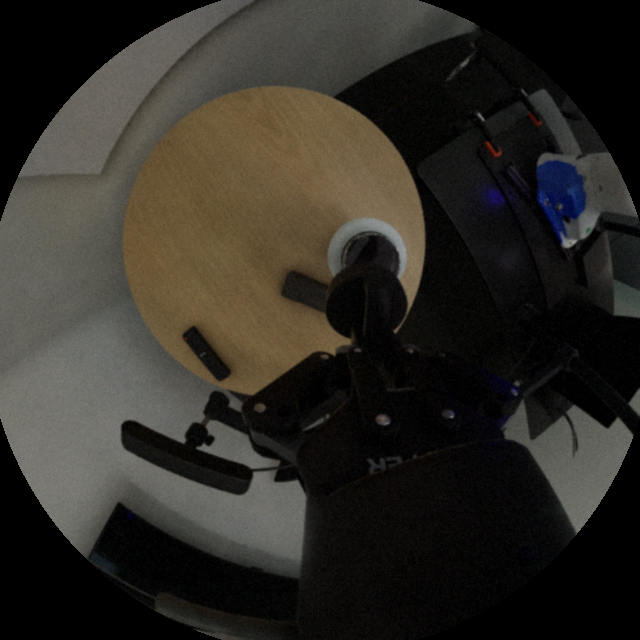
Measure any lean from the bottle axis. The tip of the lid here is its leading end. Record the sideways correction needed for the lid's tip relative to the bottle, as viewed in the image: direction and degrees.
Right, 2.1°
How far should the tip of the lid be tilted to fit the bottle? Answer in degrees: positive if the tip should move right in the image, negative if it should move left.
+2.1°
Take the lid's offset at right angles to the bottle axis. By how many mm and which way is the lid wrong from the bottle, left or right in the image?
9 mm left
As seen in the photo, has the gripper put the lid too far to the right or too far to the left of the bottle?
It has put it too far to the left.
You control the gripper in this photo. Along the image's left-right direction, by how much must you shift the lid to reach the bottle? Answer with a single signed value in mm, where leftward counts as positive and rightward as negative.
-9 mm
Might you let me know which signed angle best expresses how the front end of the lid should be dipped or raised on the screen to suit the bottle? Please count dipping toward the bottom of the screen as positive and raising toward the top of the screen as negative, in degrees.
+17.4°
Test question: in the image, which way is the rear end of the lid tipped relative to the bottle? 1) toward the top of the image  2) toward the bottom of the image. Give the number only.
2
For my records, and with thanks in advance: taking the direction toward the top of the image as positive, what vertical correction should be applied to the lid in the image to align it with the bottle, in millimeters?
+27 mm
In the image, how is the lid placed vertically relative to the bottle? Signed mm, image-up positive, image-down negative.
-27 mm
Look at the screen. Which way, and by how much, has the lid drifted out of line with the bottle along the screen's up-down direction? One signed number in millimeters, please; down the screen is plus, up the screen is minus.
+27 mm
